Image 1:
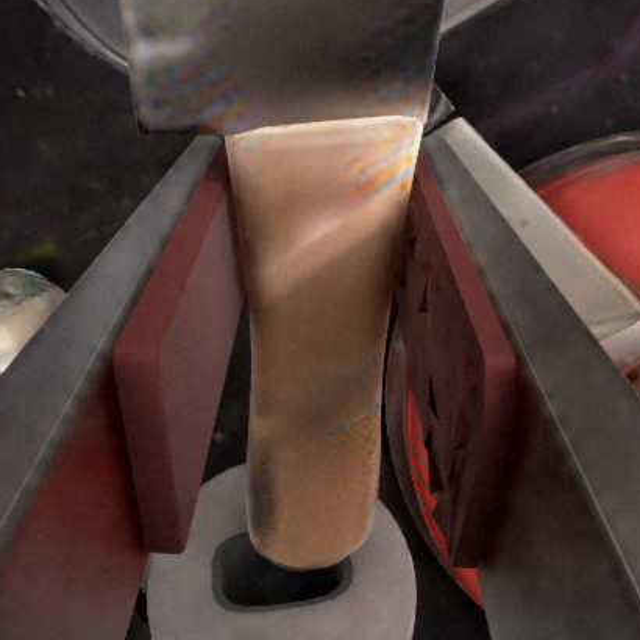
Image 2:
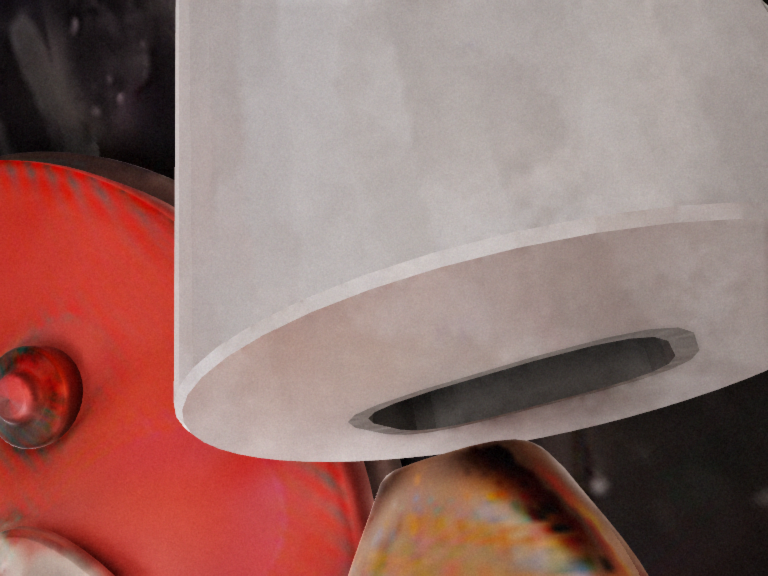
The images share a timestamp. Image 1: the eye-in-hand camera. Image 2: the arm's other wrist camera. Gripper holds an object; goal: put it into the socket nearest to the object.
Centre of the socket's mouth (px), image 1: [281, 565]
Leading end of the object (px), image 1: [309, 539]
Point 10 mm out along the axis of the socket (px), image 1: [281, 536]
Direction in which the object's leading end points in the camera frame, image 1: [0.02, 0.79, 0.61]
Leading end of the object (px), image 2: [469, 467]
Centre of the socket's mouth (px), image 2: [515, 391]
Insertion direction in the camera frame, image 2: [-0.14, -0.89, 0.42]
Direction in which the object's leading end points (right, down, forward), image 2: [-0.05, -0.78, 0.62]
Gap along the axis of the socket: 6 mm
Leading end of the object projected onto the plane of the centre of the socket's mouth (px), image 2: [458, 410]
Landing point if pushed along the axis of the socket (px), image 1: [308, 555]
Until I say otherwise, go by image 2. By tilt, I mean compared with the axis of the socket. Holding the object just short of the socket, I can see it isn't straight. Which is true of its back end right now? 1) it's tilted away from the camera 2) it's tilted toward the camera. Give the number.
2
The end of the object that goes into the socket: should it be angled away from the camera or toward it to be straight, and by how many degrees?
Toward the camera, 14°
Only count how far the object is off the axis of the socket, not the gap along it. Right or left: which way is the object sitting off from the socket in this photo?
left
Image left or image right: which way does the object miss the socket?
Image left
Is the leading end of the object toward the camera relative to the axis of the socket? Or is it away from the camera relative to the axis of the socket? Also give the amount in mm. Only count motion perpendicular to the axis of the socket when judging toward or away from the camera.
3 mm away
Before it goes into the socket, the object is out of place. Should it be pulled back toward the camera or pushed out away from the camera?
Pulled back
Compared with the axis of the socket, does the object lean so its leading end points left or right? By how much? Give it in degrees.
2° right
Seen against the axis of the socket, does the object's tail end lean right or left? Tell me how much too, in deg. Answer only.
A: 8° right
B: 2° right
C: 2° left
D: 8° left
C
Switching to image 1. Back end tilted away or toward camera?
toward
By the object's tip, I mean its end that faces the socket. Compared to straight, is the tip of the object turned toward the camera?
No
